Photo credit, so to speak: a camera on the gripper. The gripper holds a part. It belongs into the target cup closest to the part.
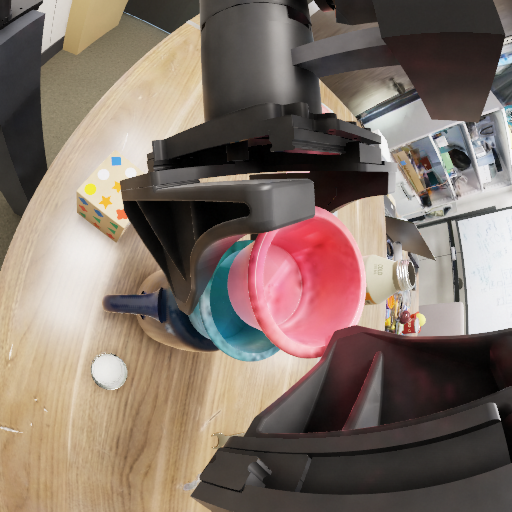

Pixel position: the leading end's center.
x=267, y=285
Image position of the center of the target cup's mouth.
x=257, y=300
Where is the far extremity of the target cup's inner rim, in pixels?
x=294, y=295
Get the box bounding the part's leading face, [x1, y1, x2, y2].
[226, 241, 302, 329]
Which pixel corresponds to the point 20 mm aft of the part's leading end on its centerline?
x=287, y=283
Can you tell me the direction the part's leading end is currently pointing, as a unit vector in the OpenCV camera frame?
[-0.48, 0.14, 0.87]
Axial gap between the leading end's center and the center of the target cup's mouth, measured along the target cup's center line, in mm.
7.2 mm
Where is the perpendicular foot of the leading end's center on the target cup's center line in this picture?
x=264, y=299
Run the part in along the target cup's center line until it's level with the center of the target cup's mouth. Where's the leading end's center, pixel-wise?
x=260, y=286
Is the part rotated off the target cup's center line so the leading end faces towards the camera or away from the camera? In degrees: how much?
9° away
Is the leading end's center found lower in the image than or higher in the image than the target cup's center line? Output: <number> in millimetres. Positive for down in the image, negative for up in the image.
-8.4
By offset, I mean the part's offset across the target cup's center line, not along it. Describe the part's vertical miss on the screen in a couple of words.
Too far up
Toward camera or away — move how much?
3.3 mm toward the camera.
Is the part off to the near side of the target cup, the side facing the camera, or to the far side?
far
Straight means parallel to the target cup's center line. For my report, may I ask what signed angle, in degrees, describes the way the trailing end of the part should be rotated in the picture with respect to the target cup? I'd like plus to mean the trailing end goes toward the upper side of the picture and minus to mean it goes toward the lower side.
+2°
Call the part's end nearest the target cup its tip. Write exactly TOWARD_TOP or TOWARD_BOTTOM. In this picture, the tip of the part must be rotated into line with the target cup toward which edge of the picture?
TOWARD_BOTTOM
